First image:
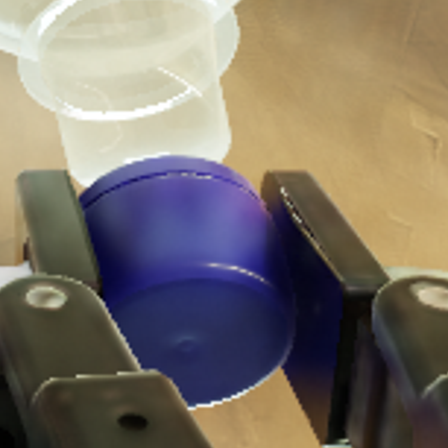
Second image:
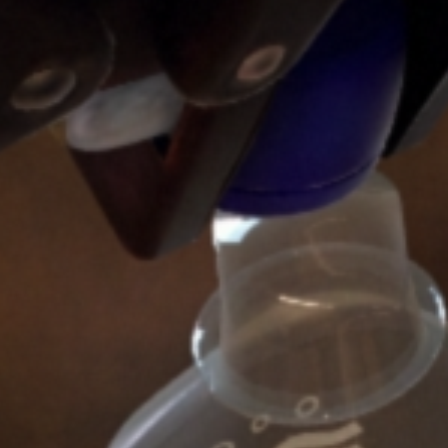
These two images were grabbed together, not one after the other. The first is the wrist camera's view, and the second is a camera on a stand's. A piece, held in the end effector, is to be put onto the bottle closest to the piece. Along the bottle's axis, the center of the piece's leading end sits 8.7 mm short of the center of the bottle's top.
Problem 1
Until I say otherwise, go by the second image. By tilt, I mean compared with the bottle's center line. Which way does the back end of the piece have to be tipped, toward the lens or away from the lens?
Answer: Away from the lens
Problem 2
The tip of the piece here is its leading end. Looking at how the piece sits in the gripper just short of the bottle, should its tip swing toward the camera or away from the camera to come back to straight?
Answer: Its tip should swing 10° toward the camera.
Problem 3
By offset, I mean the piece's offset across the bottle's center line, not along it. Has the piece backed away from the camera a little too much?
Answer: Yes
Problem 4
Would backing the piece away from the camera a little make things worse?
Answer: Yes
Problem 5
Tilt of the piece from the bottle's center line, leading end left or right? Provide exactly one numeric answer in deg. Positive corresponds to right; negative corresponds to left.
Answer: -10
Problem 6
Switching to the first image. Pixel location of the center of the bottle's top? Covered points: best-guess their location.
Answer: (149, 152)
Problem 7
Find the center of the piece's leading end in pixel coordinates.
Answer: (162, 227)
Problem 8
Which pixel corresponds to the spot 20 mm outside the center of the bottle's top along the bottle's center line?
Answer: (175, 275)
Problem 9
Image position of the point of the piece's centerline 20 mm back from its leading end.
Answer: (184, 336)
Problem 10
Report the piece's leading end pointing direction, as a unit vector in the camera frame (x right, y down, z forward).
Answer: [0.00, -0.64, 0.77]
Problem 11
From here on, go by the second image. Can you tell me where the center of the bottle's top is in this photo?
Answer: (308, 211)
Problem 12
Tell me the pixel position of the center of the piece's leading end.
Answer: (264, 137)
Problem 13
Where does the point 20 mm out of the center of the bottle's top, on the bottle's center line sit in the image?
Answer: (292, 71)
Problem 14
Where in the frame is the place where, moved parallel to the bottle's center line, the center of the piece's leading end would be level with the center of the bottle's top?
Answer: (272, 195)
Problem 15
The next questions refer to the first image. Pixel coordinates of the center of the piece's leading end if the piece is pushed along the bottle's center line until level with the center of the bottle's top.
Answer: (151, 176)
